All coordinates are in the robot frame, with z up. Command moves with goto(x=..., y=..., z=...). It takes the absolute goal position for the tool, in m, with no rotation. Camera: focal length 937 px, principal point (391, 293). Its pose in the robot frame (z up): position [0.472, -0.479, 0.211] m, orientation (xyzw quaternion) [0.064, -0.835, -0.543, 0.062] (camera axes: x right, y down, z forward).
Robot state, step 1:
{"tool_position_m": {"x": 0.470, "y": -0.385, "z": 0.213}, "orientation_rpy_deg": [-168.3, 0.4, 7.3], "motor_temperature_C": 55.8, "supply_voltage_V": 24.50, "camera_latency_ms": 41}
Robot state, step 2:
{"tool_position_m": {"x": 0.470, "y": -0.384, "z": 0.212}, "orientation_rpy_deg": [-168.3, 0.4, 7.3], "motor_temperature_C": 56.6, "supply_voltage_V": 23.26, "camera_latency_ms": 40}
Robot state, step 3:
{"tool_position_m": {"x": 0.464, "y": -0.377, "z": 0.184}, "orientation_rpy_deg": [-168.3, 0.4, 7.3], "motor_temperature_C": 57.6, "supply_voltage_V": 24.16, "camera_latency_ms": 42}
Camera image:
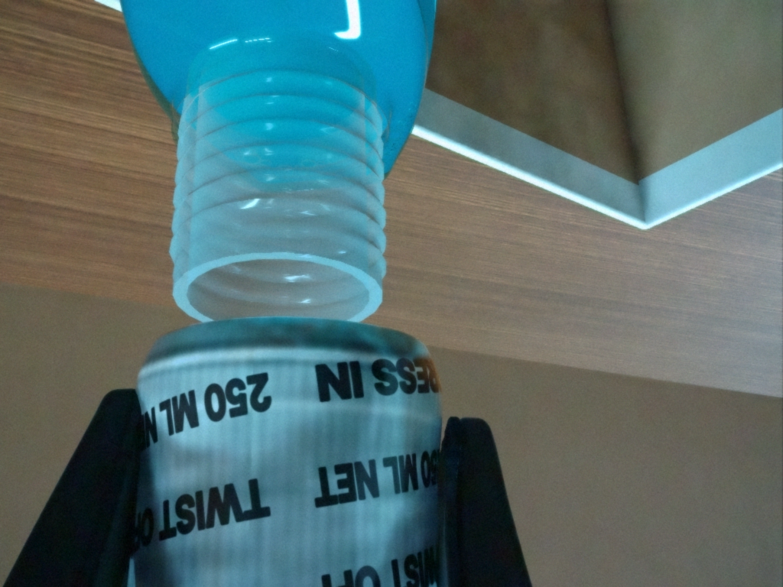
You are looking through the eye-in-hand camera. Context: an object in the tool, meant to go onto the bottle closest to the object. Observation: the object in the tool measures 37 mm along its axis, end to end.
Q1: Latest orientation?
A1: [-168.3, 0.4, 7.3]
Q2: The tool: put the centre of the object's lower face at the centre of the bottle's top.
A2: goto(x=0.466, y=-0.377, z=0.178)
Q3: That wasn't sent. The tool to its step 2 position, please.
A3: goto(x=0.470, y=-0.384, z=0.212)
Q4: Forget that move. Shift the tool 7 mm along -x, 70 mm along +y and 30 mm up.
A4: goto(x=0.457, y=-0.307, z=0.214)
